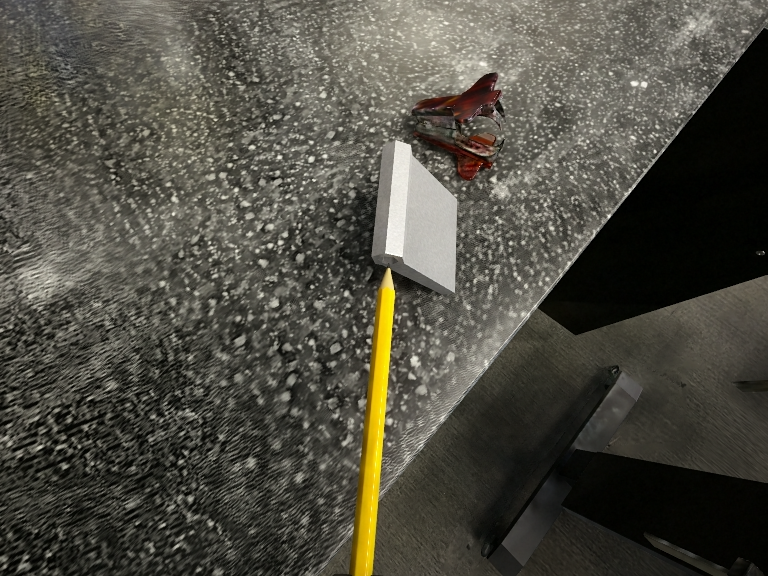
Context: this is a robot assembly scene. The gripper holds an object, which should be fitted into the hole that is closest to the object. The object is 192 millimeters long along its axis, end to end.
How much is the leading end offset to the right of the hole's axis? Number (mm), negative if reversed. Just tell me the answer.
0.4
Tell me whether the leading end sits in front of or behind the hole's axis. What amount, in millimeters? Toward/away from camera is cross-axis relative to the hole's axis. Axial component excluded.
Behind, 1.7 mm
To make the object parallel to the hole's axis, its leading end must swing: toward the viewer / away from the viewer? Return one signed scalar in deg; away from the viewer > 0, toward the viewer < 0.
-4.9
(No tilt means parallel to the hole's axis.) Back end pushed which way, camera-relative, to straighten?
Away from the camera.
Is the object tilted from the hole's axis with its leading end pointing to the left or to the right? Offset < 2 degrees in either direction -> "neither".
neither
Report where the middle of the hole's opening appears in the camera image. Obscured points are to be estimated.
(388, 260)
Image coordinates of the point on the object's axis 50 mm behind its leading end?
(378, 375)
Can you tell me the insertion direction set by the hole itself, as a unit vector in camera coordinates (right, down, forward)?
[0.08, -0.95, 0.31]
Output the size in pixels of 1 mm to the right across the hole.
2.3
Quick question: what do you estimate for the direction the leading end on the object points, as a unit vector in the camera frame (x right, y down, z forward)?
[0.09, -0.92, 0.39]
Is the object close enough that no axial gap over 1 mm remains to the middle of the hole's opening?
Yes
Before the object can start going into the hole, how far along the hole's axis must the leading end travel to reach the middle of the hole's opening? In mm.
0.5 mm
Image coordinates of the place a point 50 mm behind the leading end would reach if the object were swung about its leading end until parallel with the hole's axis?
(379, 377)
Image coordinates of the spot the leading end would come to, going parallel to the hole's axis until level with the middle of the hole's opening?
(389, 261)
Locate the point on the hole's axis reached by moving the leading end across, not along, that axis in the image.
(388, 261)
